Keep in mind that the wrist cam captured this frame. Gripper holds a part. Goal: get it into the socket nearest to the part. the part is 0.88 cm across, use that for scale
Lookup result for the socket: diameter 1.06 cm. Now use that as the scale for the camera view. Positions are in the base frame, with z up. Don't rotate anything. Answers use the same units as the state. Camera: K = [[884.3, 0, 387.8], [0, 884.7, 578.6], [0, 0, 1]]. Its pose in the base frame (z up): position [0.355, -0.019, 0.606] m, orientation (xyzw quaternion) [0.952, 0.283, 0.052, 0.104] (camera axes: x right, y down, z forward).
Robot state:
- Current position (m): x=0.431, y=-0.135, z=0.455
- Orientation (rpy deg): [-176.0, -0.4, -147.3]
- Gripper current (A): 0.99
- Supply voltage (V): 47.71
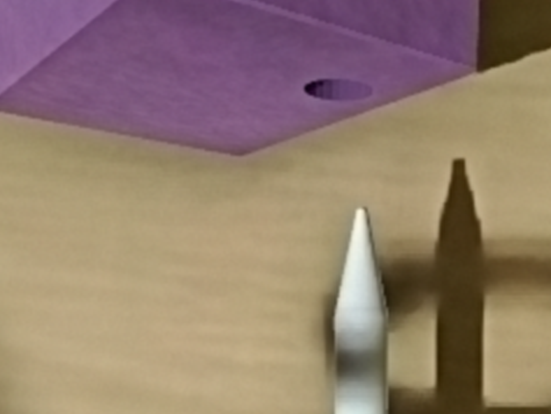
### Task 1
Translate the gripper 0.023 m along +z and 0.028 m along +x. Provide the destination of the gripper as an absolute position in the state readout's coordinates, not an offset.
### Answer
x=0.459, y=-0.135, z=0.478

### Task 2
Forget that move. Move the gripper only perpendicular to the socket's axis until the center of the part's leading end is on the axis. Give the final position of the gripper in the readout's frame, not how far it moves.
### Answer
x=0.428, y=-0.137, z=0.460

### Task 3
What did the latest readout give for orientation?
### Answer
[-176.0, -0.4, -147.3]
